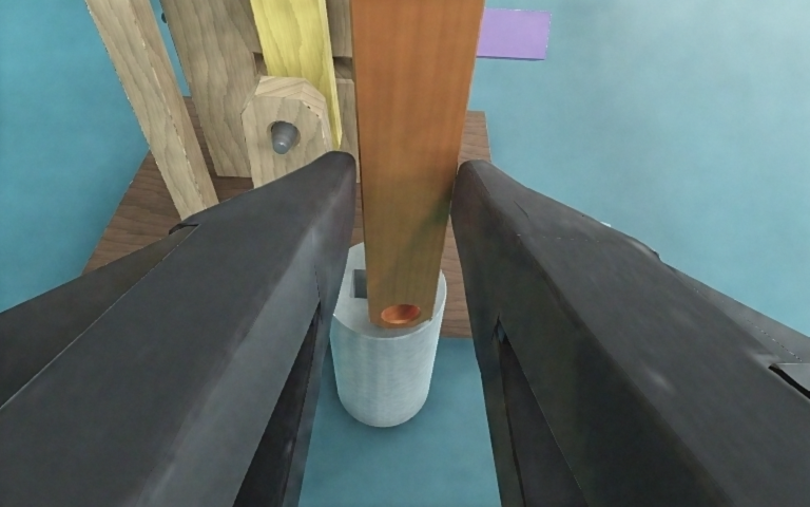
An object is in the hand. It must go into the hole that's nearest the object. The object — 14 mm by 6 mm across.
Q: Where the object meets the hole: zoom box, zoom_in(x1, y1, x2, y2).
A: zoom_in(190, 150, 500, 460)
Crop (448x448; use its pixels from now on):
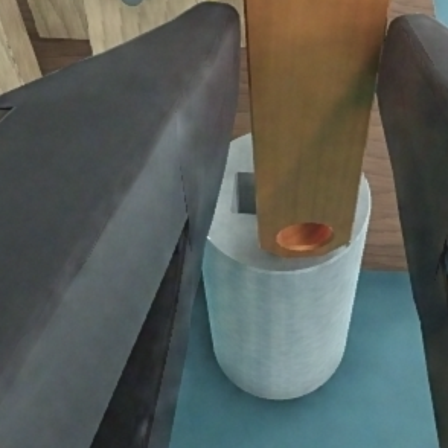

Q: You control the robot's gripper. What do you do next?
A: Swing the object's back end 5° farther from the camera, pivoting on its lower end. Twist it 7° clockwise, as seen from its back end. Shift the object 3.6 mm left and 9.2 mm farther from the camera. Then slide it straight in.

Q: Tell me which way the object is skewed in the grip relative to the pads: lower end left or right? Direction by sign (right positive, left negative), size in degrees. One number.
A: 1

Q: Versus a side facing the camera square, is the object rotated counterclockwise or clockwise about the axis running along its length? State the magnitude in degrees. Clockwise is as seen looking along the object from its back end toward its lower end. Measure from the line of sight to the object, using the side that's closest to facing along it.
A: 7° counterclockwise

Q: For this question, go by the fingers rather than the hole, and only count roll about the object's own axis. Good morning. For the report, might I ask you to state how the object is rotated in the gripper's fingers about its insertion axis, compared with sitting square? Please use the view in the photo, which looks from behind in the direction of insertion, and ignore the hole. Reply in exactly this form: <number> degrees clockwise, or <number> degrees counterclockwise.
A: 7 degrees counterclockwise
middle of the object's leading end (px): (303, 240)
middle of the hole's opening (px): (282, 194)
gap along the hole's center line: 0.5 mm
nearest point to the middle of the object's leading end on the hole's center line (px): (282, 192)
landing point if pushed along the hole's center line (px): (302, 242)
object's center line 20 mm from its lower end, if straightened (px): (308, 162)
